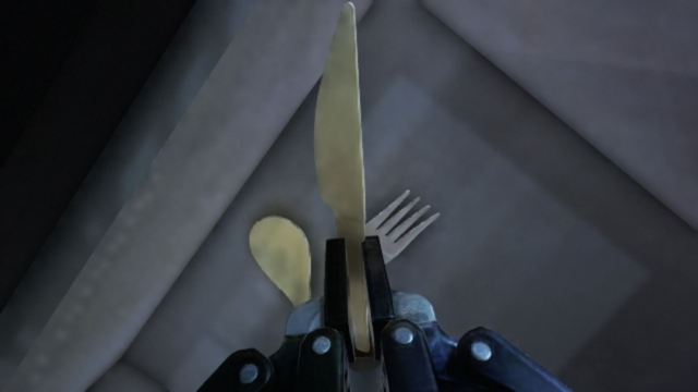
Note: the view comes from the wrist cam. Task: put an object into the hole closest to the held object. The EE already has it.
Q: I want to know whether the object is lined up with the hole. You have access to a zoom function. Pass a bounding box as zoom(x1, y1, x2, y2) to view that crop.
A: zoom(290, 282, 400, 392)
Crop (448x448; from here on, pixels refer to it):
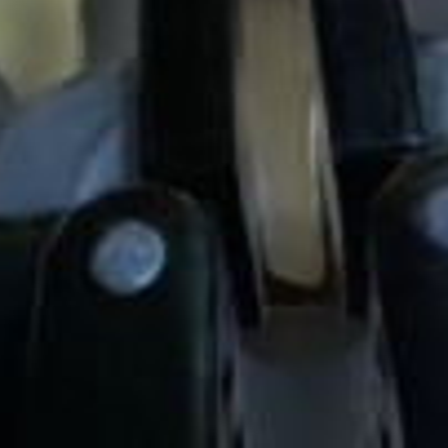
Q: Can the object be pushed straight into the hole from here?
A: Not yet. Turn the object 19.3 degrees counterclockwise, as seen from its rear end. Then push it straight in.
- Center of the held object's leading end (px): [295, 273]
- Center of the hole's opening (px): [294, 283]
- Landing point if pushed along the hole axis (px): [295, 282]
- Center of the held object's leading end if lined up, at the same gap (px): [294, 273]
